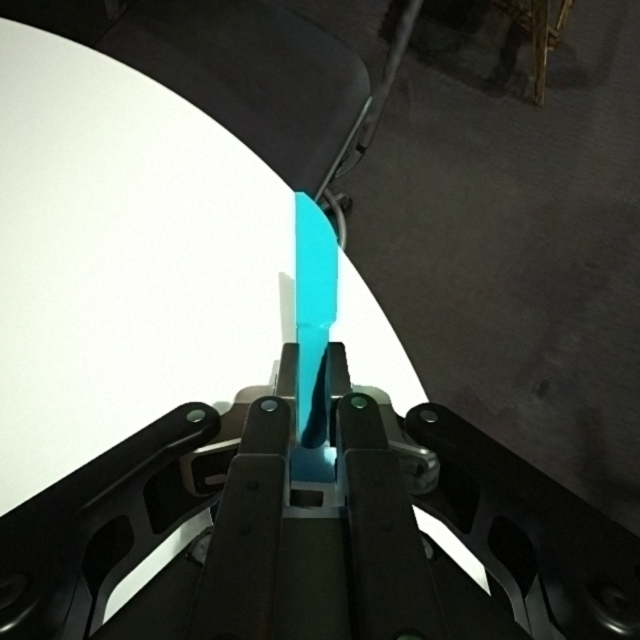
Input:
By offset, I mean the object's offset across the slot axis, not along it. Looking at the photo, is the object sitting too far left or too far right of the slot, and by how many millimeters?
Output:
Too far right, 4.1 mm
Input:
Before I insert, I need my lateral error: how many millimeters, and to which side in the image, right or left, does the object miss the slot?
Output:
4.1 mm, right
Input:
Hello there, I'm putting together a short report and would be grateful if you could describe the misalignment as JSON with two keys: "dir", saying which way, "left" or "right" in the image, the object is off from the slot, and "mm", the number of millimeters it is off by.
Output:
{"dir": "right", "mm": 4.1}
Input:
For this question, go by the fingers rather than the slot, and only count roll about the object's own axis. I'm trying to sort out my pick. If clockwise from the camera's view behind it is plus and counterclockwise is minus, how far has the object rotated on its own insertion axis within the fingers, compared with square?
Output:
-6°
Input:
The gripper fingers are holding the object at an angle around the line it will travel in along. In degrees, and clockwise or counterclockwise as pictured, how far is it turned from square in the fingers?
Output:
6 degrees, counterclockwise
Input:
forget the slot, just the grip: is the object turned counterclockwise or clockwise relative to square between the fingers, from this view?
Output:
counterclockwise
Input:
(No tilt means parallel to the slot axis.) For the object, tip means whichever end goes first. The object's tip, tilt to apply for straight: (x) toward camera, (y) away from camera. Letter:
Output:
y
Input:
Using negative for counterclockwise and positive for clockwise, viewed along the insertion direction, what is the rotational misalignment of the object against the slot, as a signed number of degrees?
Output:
-11°
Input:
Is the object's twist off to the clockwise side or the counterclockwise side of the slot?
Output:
counterclockwise
